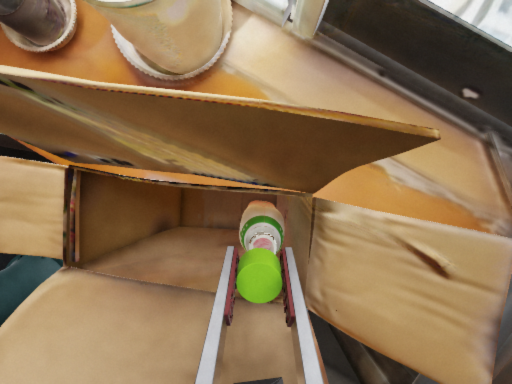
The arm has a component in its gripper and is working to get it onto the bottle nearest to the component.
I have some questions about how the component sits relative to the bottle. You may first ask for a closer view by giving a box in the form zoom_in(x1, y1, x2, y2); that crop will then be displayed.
zoom_in(200, 210, 300, 310)
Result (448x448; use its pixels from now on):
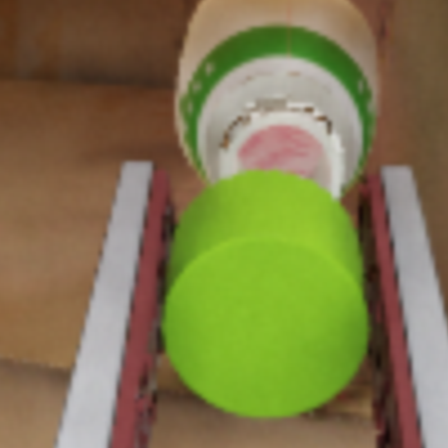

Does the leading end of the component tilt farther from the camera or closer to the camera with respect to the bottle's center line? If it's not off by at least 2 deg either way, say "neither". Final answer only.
closer

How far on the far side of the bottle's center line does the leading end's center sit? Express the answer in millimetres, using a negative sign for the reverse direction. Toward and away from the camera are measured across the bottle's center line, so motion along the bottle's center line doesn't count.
3.1

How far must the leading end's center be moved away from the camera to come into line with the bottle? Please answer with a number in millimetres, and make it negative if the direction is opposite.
-3.1

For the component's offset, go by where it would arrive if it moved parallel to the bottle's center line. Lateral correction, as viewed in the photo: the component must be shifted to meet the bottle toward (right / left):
Right

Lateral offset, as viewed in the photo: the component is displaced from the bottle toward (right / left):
Left
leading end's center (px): (265, 256)
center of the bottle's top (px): (281, 174)
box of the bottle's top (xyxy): [222, 114, 341, 233]
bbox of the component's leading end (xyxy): [171, 169, 359, 339]
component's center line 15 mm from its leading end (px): (265, 323)
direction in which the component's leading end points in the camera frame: [0.02, -0.17, 0.99]
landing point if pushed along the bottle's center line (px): (265, 189)
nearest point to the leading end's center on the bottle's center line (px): (285, 237)
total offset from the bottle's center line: 4.7 mm
